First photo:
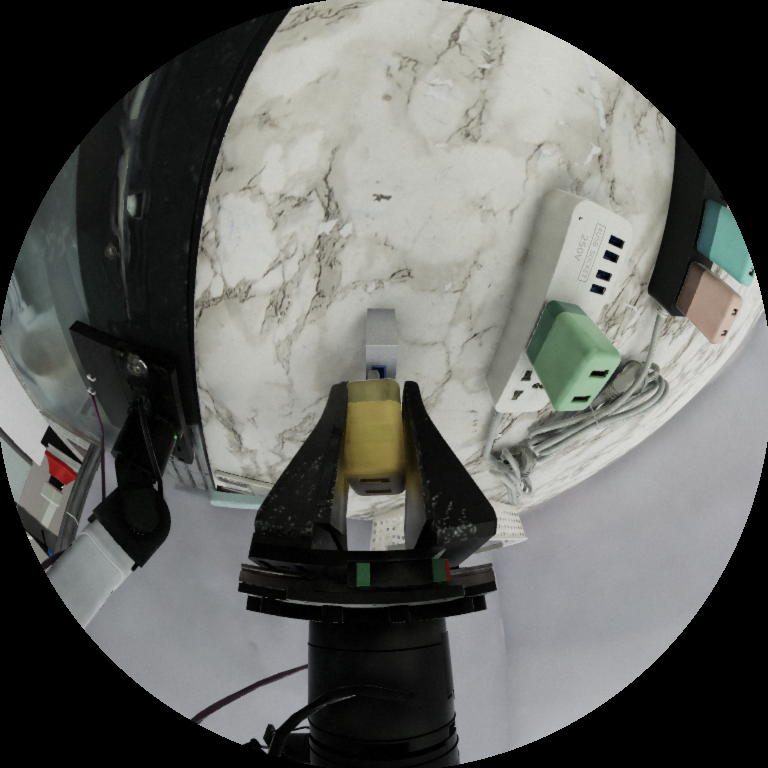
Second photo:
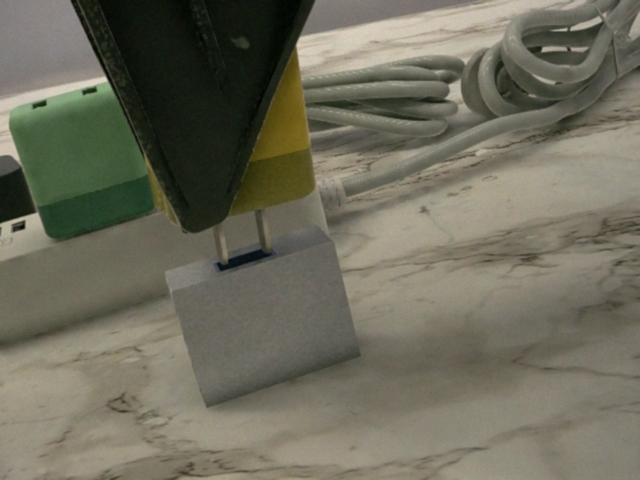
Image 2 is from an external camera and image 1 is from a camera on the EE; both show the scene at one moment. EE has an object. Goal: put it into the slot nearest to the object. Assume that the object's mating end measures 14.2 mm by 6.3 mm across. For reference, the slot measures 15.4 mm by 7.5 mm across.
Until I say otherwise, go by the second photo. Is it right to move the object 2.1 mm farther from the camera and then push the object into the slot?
No. Swing the object's back end 5° left, pivoting on its leading end. Twist it 7° clockwise, as seen from its back end. Then make that move, and push it straight in.
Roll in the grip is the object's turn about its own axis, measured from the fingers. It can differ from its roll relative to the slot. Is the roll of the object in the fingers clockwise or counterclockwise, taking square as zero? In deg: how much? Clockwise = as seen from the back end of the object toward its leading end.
counterclockwise, 6°
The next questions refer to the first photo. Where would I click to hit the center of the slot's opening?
(378, 376)
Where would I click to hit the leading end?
(374, 378)
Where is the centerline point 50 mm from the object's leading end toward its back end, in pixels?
(375, 461)
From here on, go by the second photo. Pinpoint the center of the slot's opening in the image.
(244, 259)
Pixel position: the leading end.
(245, 257)
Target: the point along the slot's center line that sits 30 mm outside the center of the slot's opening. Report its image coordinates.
(217, 159)
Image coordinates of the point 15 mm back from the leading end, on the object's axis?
(236, 206)
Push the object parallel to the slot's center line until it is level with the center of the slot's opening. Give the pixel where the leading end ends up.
(246, 261)
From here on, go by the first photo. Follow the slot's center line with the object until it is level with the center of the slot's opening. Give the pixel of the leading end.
(374, 376)
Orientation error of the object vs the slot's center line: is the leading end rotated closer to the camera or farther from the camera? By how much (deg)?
closer, 5°
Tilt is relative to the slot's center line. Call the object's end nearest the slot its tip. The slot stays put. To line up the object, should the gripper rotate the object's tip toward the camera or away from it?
Rotate the tip 5° away from the camera.
